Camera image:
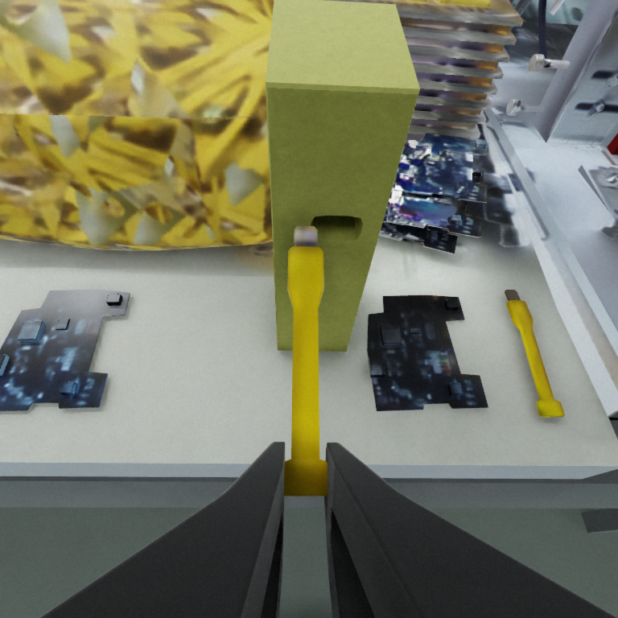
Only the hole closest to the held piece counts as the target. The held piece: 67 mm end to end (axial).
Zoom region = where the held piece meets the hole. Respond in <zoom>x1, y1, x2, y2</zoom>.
<zoom>190, 190, 400, 400</zoom>
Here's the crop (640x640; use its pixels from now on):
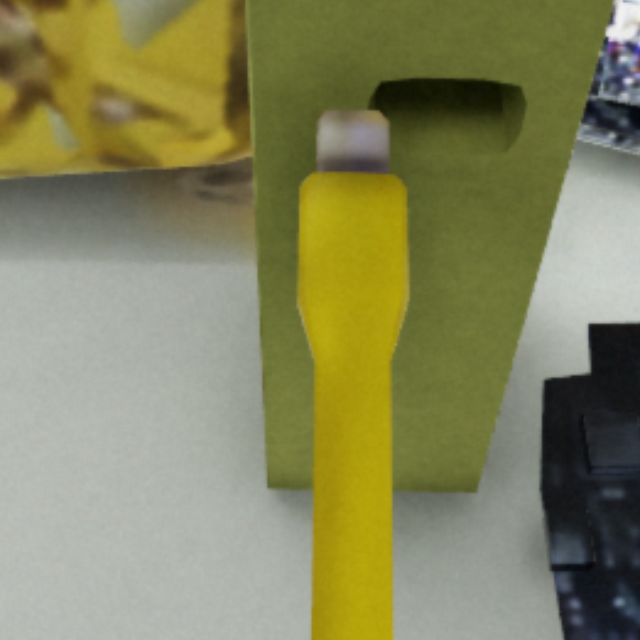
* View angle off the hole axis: 46°
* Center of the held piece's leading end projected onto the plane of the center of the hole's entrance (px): (353, 66)

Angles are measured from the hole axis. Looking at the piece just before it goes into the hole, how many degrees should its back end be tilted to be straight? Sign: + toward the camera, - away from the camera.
+12°

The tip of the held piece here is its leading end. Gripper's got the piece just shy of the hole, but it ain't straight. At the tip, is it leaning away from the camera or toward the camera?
Toward

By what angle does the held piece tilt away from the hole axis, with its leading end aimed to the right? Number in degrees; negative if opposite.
1
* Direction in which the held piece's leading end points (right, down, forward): [0.00, -0.94, 0.35]

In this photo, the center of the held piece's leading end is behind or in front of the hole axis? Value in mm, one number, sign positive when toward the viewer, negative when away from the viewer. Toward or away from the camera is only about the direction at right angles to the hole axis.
7
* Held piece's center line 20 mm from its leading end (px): (352, 318)

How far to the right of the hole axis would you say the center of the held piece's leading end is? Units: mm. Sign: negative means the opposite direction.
-9

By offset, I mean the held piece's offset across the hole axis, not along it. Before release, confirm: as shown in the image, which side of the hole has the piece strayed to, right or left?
Left
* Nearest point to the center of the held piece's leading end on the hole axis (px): (448, 165)
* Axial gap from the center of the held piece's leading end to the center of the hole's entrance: 6 mm
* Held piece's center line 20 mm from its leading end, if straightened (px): (353, 293)
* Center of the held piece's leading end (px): (353, 114)
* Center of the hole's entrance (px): (445, 118)
